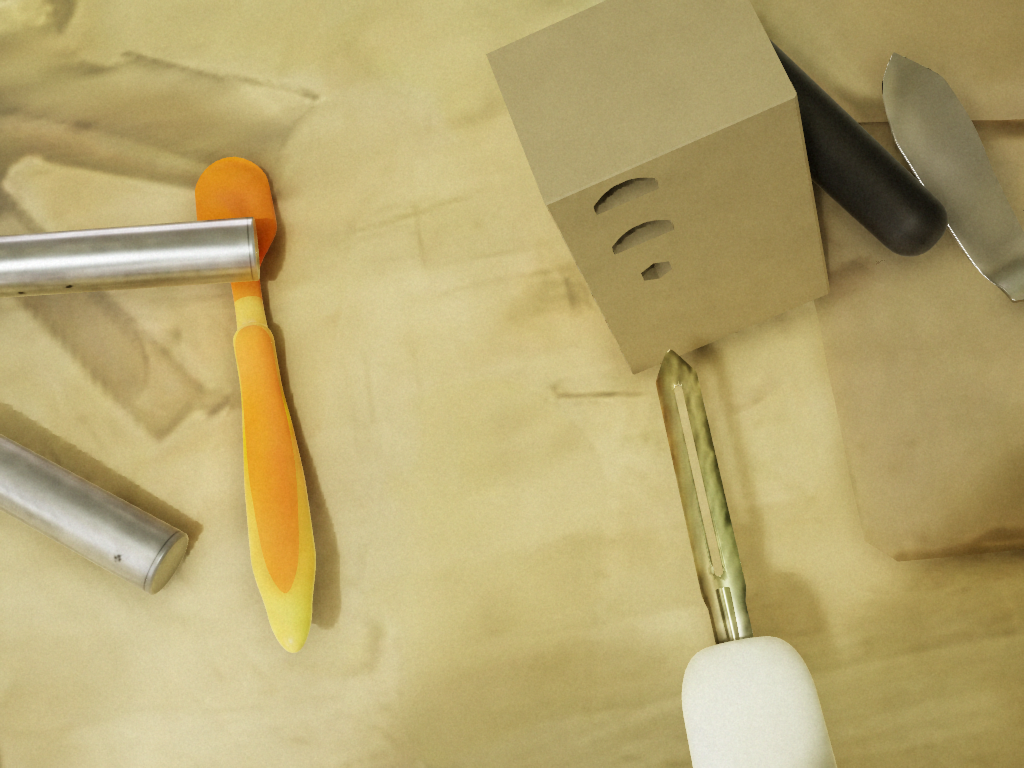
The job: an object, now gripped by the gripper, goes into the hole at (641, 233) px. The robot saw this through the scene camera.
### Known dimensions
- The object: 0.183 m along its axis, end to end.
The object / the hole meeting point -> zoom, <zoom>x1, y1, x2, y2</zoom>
<zoom>410, 210, 790, 590</zoom>
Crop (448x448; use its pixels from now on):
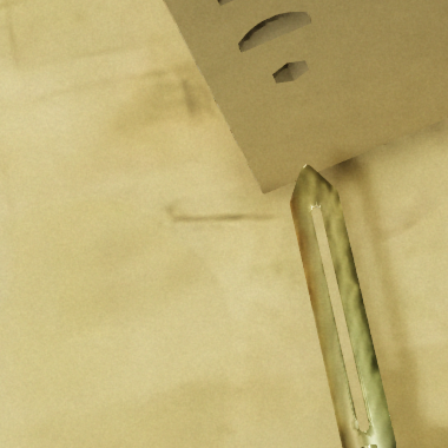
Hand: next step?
Tilt the object's tail end 9° right, pivoting on its leading end. Shift the object 4 mm right and 7 mm toward the camera. Then guide it straight in.
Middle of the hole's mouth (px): x=272, y=28
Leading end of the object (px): x=305, y=165
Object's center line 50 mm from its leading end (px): x=359, y=408
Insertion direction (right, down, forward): [-0.30, -0.85, 0.44]
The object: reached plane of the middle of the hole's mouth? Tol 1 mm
No
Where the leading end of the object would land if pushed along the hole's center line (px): x=258, y=52
